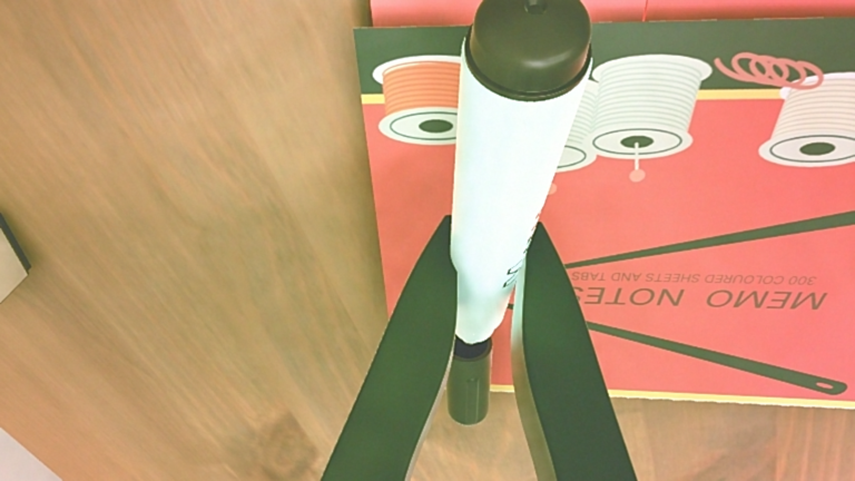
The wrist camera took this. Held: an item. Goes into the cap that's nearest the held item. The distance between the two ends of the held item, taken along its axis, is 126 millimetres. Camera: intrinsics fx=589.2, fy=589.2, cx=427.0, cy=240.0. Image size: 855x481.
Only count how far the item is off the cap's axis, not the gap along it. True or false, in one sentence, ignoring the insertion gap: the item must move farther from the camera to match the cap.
True, it must move farther from the camera.

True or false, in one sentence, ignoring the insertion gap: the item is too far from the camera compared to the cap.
False, it is not too far from the camera.

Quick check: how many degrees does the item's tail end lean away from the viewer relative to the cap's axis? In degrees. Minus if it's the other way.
-25

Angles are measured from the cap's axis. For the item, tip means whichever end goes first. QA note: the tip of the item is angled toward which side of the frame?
Left

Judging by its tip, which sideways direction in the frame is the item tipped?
Left

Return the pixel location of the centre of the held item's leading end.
[469, 338]

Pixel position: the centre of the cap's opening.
[467, 342]

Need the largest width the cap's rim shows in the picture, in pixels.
40

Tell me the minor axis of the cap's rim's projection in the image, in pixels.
31

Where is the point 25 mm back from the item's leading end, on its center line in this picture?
[475, 312]

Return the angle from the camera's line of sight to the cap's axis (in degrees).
40

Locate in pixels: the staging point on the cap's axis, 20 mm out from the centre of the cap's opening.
[467, 296]

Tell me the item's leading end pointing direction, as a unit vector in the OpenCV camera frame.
[0.01, 0.43, 0.90]

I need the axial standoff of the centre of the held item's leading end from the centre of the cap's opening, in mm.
3.9

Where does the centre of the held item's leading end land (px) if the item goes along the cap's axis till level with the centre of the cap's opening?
[469, 347]

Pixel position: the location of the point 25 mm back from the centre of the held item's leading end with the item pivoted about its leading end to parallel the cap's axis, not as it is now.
[469, 278]
